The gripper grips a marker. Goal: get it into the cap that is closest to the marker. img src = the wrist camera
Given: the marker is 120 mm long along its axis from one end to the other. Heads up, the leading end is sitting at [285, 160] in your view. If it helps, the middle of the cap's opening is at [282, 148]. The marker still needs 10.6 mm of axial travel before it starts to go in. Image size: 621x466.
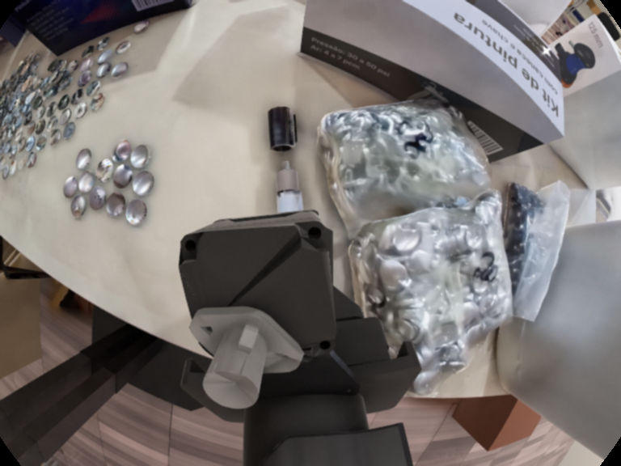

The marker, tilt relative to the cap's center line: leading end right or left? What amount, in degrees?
1.1° left
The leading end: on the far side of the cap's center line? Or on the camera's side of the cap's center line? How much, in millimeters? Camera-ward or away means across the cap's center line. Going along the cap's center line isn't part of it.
Hard to tell from this view: somewhere between 7.0 mm to the camera's side and 4.0 mm to the far side. A closer look or another angle would help.
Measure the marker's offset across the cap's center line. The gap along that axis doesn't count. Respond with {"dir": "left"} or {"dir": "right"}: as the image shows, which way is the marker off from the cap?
{"dir": "right"}
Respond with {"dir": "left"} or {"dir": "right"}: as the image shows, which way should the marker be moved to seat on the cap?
{"dir": "left"}
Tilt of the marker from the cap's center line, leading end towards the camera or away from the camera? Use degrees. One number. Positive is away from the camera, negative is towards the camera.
0.7
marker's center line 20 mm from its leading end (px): [287, 186]
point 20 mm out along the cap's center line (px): [284, 173]
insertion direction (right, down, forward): [-0.08, -1.00, 0.00]
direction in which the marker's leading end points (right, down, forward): [-0.10, -1.00, 0.01]
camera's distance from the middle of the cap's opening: 19.7 cm
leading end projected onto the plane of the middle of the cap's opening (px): [284, 147]
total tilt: 1.3°
